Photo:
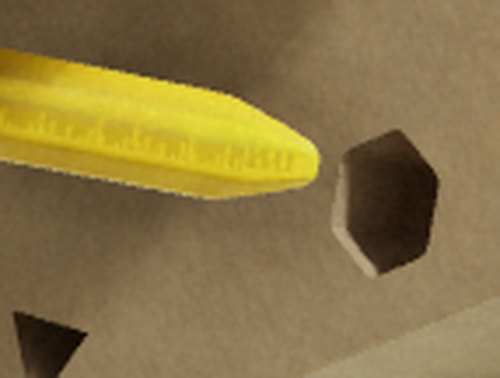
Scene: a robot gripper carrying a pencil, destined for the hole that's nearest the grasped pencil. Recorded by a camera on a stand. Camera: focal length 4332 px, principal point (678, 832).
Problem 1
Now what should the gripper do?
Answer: Tilt the pencil's rear end 2° toward the bottom of the picture and 14° to the near side, pivoting on its leading end. Shift the pencil 2.0 mm toward the bottom of the picture and 1.9 mm to the near side. Then push it straight in.
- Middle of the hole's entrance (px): (384, 203)
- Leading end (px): (310, 165)
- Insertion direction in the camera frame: [0.59, -0.02, 0.81]
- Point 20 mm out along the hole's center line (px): (207, 177)
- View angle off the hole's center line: 40°
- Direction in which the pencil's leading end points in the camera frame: [0.76, 0.06, 0.65]
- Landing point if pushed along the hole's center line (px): (369, 174)
